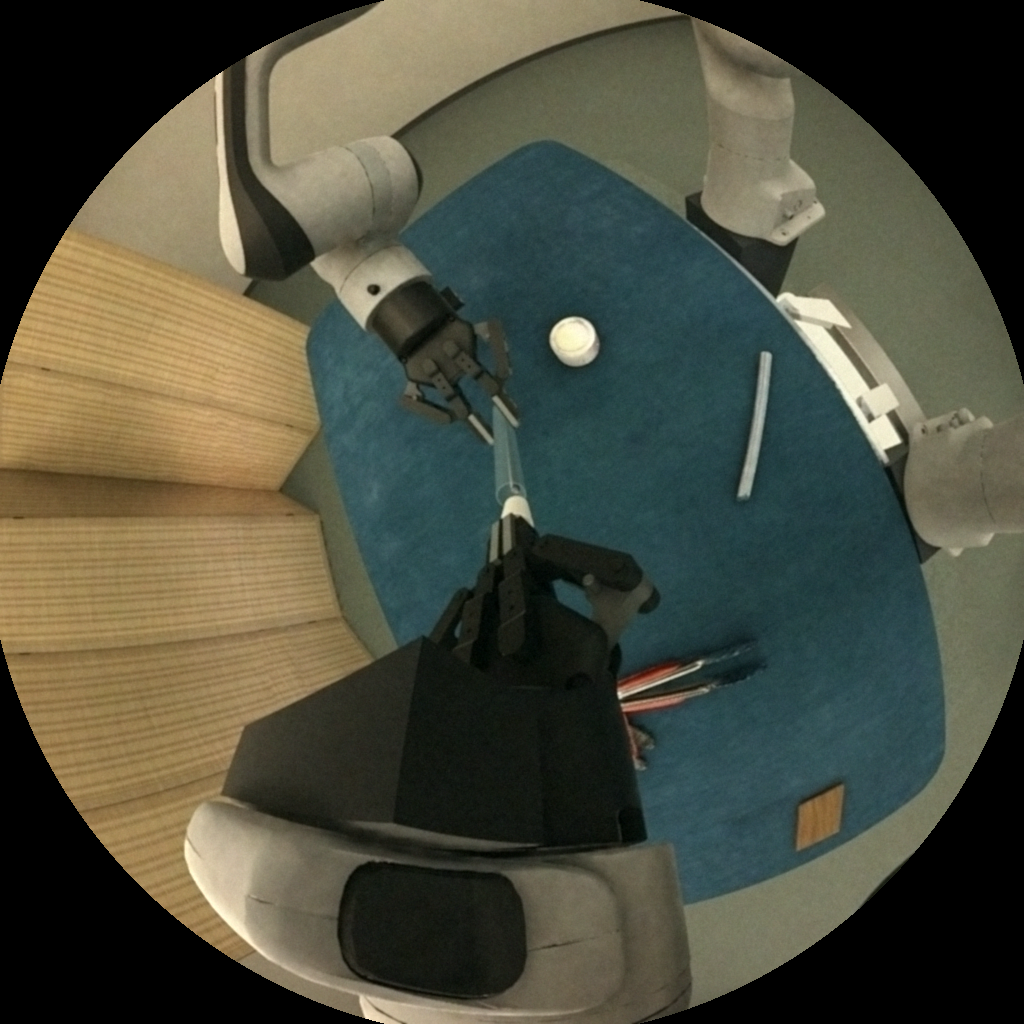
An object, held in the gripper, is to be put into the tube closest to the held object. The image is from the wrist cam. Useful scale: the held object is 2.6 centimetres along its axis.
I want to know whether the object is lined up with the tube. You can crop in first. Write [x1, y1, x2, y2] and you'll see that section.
[470, 440, 570, 540]
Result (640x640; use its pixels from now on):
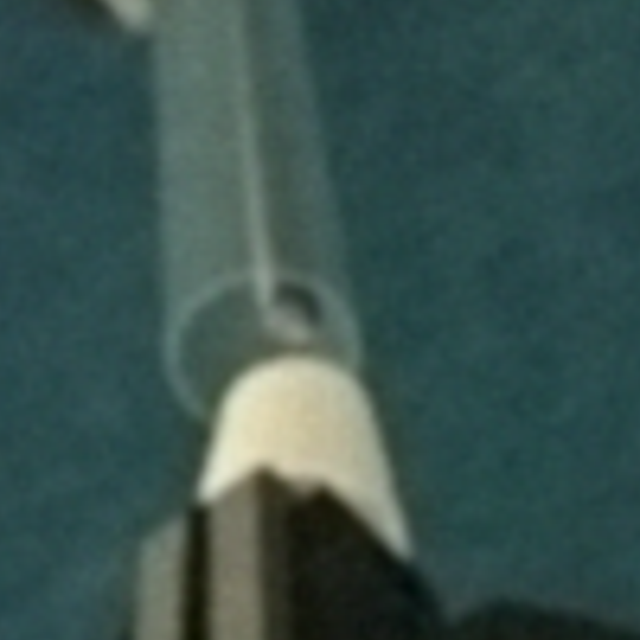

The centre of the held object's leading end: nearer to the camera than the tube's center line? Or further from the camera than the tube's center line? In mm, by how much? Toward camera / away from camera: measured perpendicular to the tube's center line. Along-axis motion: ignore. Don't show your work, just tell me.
Further, 0.6 mm

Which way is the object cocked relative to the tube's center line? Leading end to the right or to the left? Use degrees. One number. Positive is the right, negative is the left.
4

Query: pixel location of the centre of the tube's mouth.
(264, 355)

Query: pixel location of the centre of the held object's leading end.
(297, 419)

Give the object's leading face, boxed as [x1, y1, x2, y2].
[223, 355, 371, 480]

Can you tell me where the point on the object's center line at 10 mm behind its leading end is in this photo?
(297, 471)

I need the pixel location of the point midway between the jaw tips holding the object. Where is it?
(276, 603)

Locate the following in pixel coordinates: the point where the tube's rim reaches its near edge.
(255, 281)

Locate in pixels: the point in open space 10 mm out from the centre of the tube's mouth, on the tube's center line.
(269, 404)

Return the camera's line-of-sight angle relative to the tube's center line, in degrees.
31°

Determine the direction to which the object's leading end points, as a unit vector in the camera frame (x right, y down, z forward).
[0.01, -0.54, 0.84]

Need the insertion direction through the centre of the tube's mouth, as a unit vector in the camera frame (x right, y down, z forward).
[-0.06, -0.55, 0.83]

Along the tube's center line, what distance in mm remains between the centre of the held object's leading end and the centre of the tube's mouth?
12.6 mm

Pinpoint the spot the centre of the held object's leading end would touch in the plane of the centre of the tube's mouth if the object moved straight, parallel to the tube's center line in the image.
(289, 357)
